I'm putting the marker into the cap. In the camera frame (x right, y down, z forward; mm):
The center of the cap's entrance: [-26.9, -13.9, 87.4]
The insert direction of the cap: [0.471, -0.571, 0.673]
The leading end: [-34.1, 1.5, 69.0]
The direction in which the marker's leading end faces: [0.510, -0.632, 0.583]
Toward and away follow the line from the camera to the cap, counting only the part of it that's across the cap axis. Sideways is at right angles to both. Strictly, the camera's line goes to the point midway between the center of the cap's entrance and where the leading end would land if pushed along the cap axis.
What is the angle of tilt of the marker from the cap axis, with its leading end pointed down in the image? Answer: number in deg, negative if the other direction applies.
-3
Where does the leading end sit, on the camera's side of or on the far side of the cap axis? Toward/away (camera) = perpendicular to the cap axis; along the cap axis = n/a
Camera's side
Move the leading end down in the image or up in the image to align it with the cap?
Up
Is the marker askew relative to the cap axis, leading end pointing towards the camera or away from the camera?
Towards
